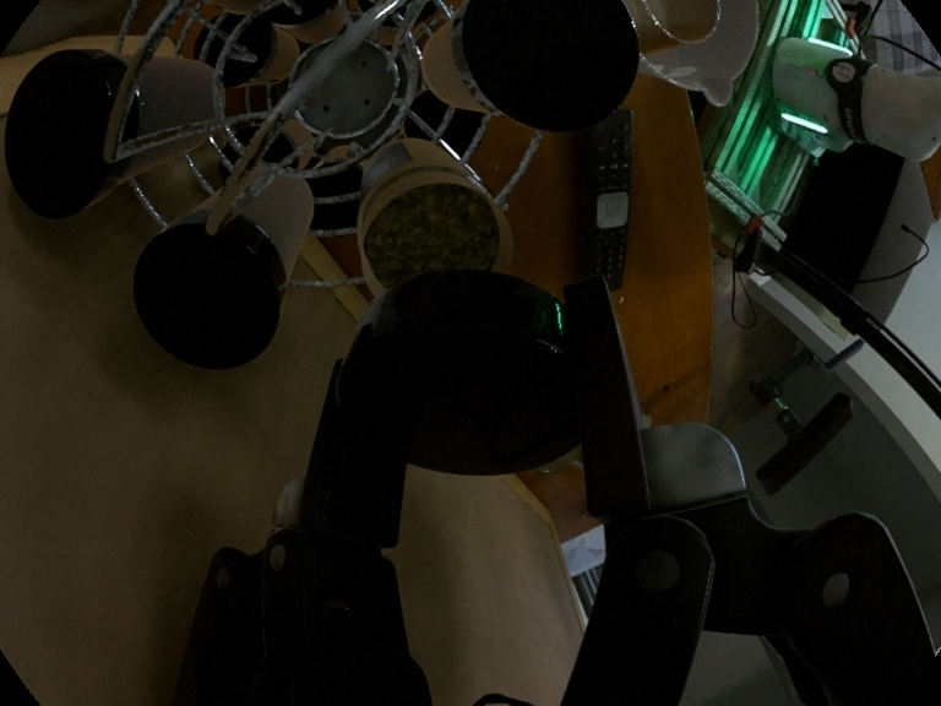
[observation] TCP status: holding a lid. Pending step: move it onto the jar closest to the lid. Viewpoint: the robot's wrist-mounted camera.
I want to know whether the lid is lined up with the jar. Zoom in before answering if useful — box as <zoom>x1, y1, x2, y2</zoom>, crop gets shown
<zoom>330, 150, 760, 580</zoom>
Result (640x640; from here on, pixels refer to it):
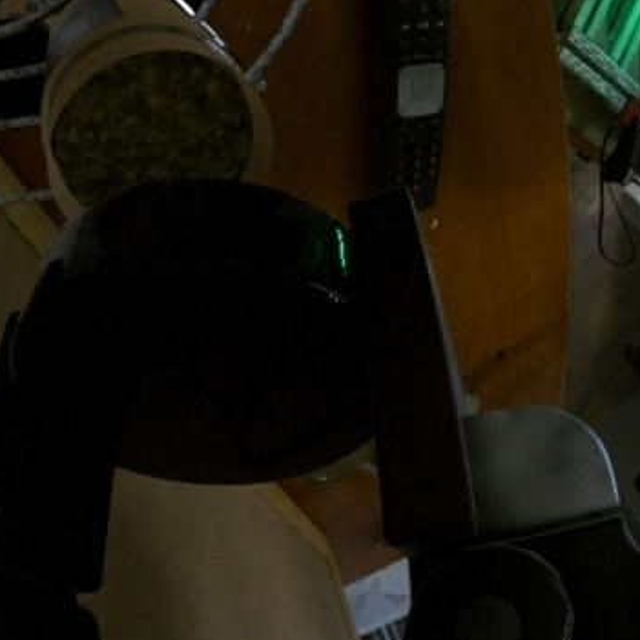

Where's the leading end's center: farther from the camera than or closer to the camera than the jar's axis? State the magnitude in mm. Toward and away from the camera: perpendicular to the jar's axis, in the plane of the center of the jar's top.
6 mm farther

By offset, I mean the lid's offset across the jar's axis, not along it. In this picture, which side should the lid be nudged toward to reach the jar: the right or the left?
It should be nudged toward the right.

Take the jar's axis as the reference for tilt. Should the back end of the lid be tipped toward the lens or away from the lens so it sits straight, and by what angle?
Toward the lens, 4°

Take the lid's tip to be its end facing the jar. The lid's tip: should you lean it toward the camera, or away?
away

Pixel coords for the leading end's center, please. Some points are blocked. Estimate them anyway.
(209, 322)

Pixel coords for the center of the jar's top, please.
(156, 144)

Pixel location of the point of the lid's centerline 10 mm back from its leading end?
(203, 388)

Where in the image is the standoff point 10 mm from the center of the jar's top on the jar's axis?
(165, 167)

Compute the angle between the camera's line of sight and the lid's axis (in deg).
50

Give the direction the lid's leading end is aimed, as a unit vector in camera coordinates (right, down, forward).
[0.07, -0.74, 0.67]

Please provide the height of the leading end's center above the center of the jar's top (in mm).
43

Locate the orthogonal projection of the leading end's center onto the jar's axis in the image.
(211, 281)

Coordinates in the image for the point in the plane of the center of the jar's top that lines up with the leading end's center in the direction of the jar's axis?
(156, 176)
